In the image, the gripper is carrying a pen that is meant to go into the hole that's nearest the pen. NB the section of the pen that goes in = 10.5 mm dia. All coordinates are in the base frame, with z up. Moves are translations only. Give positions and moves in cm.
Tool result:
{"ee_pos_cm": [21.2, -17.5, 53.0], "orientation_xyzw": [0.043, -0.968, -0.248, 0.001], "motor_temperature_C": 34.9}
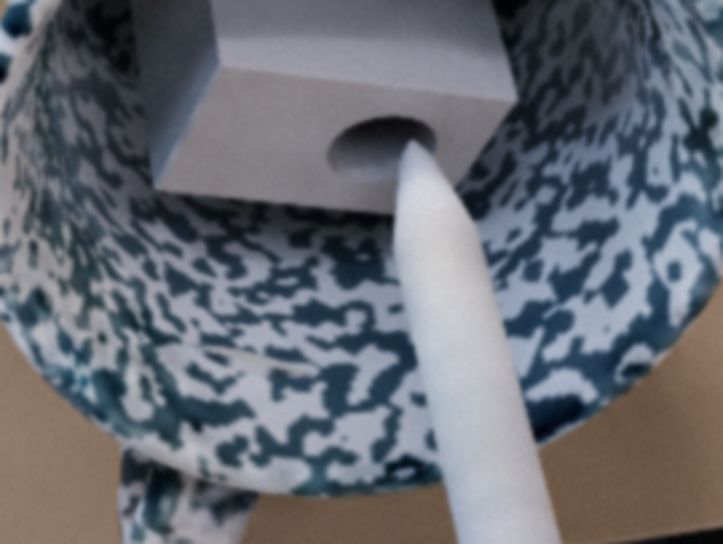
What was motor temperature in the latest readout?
34.9 C
